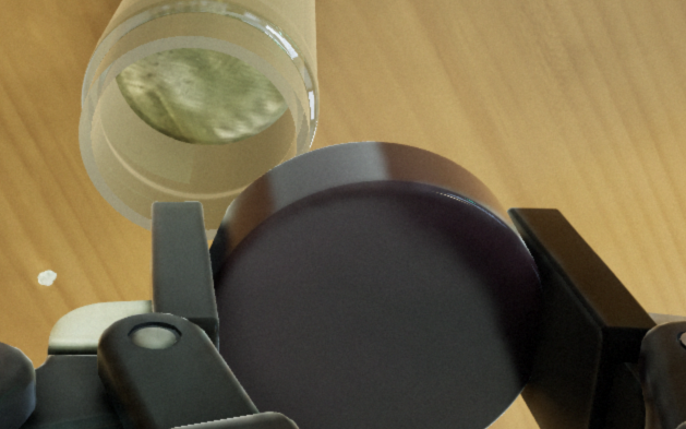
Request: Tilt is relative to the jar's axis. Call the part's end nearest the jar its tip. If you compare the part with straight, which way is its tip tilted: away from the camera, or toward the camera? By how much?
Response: Away from the camera, 3 degrees

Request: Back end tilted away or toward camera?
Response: toward

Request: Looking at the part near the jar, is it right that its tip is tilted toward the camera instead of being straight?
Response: No

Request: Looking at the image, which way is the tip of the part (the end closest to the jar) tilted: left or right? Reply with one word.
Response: left

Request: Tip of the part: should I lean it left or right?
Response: Right.

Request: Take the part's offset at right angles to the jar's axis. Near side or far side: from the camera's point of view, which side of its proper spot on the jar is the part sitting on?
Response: Far side

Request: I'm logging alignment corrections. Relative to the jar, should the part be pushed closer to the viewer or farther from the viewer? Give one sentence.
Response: It should be pushed closer to the viewer.

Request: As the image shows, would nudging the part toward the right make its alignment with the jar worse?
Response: Yes

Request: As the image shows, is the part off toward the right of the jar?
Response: Yes
